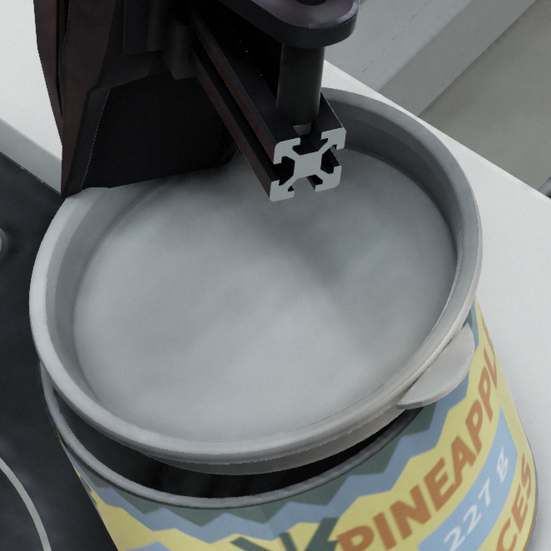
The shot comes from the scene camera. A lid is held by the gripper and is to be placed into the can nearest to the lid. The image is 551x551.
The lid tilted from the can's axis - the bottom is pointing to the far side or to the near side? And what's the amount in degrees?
1 degree to the near side

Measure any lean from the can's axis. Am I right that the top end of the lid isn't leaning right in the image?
No

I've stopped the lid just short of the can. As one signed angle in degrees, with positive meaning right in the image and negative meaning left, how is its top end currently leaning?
2°
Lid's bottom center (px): [267, 305]
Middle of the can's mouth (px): [247, 321]
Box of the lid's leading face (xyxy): [70, 144, 470, 476]
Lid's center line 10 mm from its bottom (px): [250, 262]
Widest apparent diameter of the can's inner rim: 415 px
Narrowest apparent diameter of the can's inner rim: 322 px
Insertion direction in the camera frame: [0.28, 0.58, 0.76]
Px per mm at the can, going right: 7.1
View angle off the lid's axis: 39 degrees
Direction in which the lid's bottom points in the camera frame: [0.26, 0.60, 0.76]
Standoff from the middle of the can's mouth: 2.6 mm
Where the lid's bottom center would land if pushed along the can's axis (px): [271, 315]
